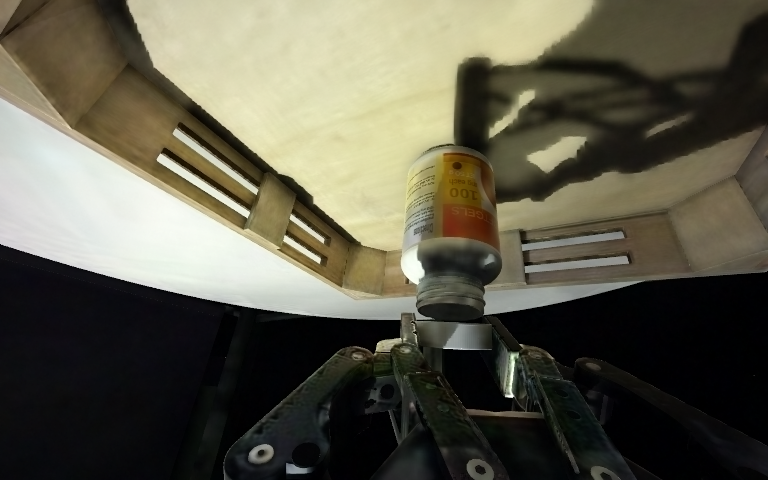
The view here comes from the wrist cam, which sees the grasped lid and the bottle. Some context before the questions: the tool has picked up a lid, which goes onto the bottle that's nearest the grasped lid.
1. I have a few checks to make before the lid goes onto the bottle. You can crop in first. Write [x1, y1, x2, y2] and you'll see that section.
[380, 280, 510, 410]
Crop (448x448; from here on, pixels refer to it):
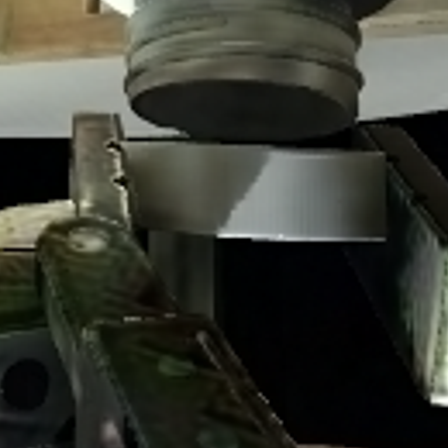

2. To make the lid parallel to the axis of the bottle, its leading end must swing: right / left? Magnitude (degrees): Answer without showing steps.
0 degrees

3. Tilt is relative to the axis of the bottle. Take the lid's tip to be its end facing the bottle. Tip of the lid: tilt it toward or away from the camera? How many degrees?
Away, 13°

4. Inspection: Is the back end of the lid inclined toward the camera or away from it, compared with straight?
The back end is inclined 13° away from the camera.
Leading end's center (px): (243, 147)
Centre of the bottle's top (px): (241, 112)
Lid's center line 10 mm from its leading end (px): (244, 218)
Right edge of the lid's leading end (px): (384, 153)
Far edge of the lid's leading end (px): (243, 148)
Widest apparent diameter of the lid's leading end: 277 px
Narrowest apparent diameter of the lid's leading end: 4 px
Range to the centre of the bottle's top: 16.8 cm
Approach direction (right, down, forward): [0.10, -0.87, 0.47]
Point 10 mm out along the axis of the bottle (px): (241, 178)
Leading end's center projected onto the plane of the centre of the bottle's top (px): (243, 106)
